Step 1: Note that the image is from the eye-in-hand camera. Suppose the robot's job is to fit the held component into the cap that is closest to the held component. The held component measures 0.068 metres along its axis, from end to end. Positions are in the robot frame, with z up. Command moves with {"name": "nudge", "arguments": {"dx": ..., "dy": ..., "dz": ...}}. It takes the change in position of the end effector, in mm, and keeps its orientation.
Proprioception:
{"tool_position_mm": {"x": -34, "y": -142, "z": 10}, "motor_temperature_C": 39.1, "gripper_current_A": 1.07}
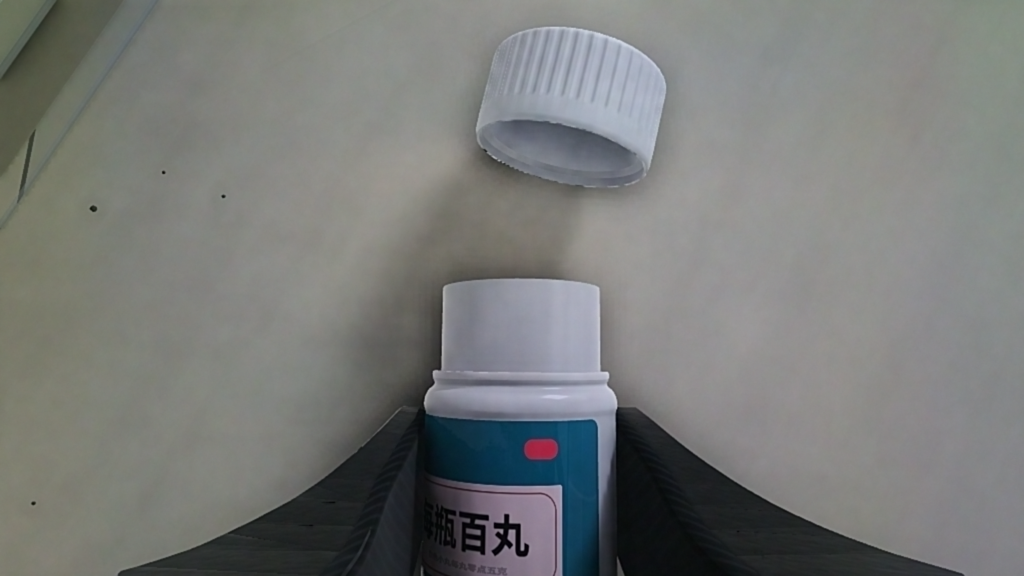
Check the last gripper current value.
1.07 A

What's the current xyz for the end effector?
{"x": -34, "y": -142, "z": 10}
